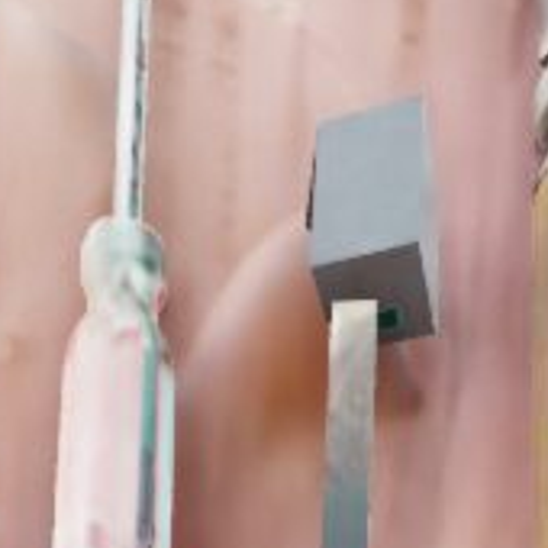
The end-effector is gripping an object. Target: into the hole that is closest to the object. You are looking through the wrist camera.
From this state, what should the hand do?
Swing the object's tail end 5 deg toward the camera, pivoting on its leading end. Turn it 11 deg counterclockwise, as seen from its tail end. Move the object 3.9 mm right and 7.9 mm away from the camera. Then slide it straight in.
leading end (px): x=354, y=302
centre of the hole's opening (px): x=373, y=322
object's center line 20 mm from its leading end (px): x=351, y=393
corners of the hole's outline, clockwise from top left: x=347, y=319, x=395, y=308, x=399, y=326, x=352, y=336
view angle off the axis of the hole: 41 deg
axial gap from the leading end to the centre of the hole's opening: 4.1 mm
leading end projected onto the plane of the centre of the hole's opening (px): x=355, y=286
